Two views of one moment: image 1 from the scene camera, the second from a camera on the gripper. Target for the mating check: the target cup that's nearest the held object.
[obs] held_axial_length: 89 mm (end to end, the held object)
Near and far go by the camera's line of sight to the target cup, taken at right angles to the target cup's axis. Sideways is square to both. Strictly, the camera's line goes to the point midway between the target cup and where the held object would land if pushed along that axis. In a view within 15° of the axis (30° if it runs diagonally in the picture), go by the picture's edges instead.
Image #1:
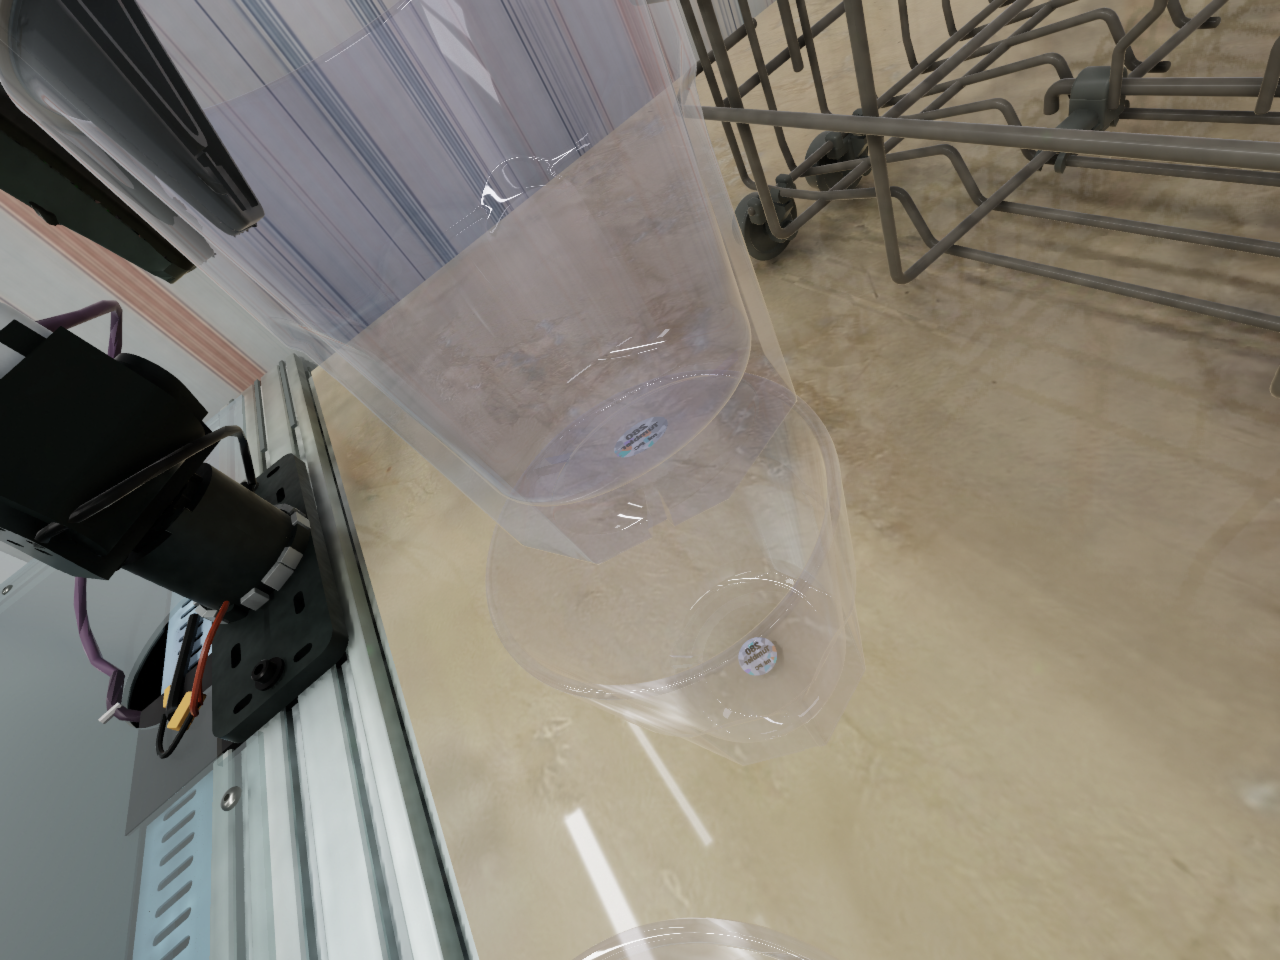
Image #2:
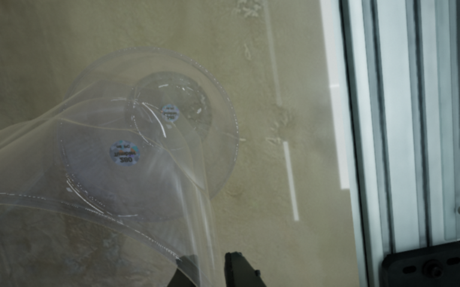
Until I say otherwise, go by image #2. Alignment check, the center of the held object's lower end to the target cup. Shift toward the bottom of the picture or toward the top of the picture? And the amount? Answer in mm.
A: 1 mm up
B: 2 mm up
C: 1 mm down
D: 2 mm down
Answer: B
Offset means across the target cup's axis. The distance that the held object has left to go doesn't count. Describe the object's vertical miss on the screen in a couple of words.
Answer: Too far down
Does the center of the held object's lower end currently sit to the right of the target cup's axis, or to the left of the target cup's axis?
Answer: left
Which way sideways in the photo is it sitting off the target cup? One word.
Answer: left
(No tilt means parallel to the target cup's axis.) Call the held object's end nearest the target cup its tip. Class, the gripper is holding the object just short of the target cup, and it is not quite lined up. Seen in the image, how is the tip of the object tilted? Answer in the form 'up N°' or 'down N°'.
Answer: up 14.7°
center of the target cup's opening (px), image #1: (643, 505)
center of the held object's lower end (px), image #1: (648, 448)
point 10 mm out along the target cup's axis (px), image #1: (622, 478)
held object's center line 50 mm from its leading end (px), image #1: (499, 223)
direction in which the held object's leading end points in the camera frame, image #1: [0.50, 0.72, 0.48]
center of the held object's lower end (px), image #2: (126, 149)
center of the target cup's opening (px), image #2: (149, 139)
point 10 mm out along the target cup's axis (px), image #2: (145, 144)
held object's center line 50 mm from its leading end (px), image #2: (91, 228)
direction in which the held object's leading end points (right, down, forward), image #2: [-0.04, -0.46, 0.89]
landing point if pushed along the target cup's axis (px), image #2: (131, 144)
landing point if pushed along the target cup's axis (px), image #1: (669, 479)
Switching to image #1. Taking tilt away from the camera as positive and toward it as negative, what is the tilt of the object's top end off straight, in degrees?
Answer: +14.7°
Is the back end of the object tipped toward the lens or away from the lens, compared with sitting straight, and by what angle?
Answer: Away from the lens, 14.7°
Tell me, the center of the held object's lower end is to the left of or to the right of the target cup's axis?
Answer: right
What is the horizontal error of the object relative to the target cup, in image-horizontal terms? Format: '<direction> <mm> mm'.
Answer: right 8 mm
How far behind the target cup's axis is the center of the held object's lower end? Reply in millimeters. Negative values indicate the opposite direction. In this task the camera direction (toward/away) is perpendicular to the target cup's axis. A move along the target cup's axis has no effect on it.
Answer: 2
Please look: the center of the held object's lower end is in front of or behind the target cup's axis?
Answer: behind
